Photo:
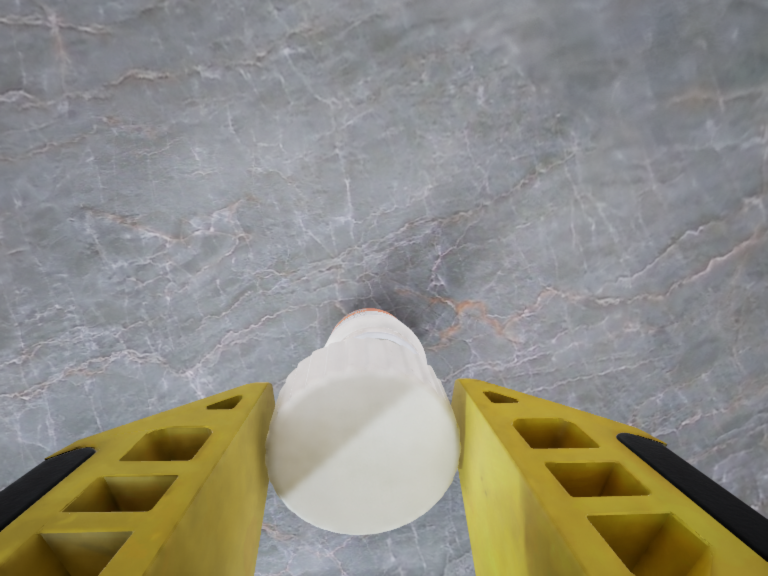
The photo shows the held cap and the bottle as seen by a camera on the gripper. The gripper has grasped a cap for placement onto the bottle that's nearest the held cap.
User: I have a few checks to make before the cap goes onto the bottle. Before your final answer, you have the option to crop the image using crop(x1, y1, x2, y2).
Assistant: crop(210, 250, 500, 540)
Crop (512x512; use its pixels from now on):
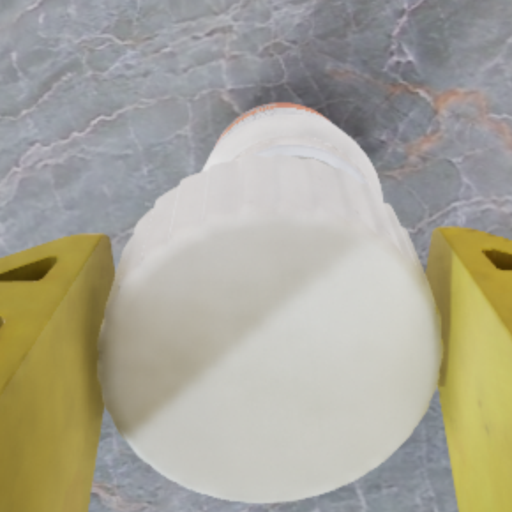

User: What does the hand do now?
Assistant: Tilt the cap's back end 14.8° up in the image, pivoting on its leading end. Shift the cap 5.0 mm right and 1.7 mm down in the image. Then push it straight on.

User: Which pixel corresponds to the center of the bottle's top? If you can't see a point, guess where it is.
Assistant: (294, 234)

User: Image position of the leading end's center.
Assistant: (269, 295)

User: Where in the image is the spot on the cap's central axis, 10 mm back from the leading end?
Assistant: (272, 340)

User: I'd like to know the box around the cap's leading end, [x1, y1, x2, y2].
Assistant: [116, 154, 418, 421]

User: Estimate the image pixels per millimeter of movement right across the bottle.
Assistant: 5.0

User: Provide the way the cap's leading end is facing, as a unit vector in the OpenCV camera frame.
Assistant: [-0.08, -0.26, 0.96]

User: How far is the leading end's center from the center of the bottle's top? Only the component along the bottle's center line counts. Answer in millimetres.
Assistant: Hard to tell when looking along the axis: probably 39 to 54 mm. A side view would settle it.

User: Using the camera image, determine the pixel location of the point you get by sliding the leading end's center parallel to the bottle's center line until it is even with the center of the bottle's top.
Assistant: (268, 225)
